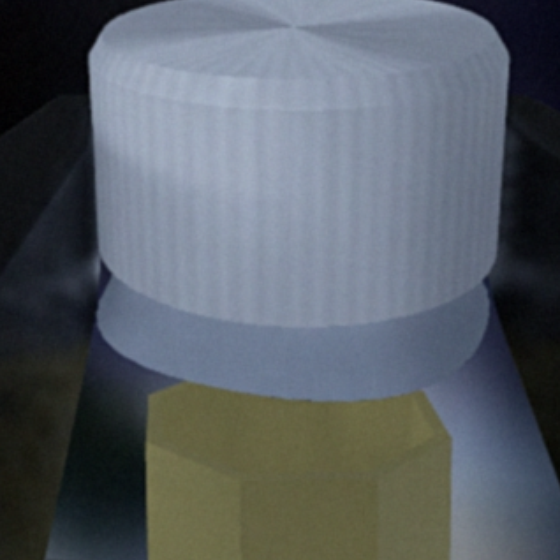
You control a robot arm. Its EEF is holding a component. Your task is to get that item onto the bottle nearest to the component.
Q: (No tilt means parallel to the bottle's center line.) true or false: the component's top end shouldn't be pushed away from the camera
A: false
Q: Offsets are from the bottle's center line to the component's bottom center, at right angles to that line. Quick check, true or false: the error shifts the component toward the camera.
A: True
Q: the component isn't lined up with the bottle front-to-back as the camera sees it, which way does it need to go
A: back, away from the camera
